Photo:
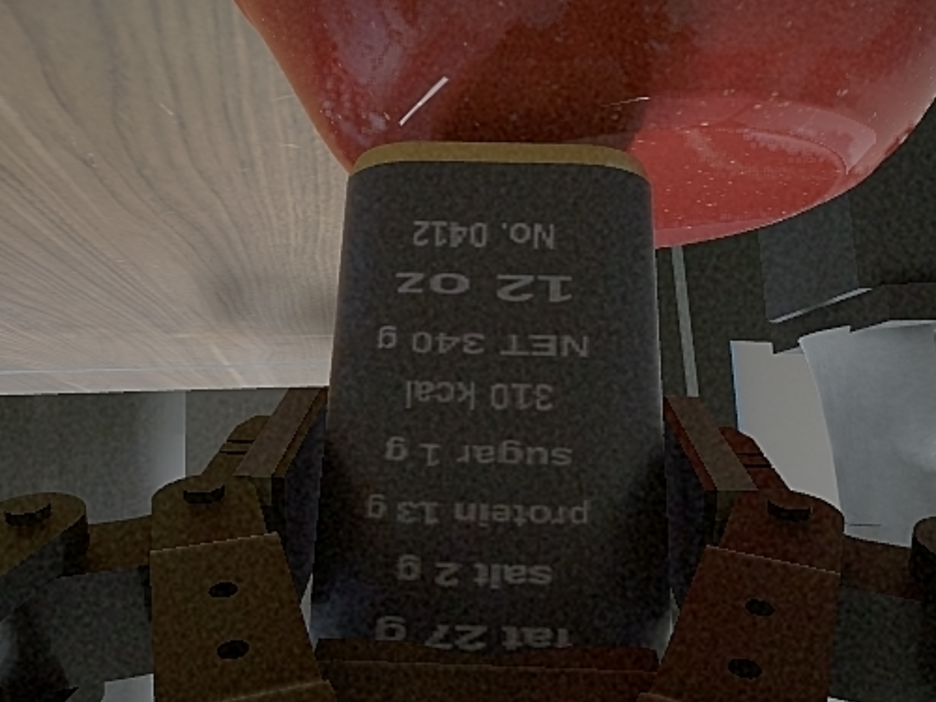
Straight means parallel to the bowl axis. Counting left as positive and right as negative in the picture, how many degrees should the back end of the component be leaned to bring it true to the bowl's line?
-4°
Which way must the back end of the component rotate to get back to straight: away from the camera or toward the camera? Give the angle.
Away from the camera, 3°
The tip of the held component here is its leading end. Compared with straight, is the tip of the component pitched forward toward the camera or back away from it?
The tip is pitched back away from the camera.
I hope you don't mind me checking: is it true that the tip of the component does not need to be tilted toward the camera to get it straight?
No
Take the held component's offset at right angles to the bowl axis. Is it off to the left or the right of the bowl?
left
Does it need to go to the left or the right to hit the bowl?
right
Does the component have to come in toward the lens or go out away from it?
out
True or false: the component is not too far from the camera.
True
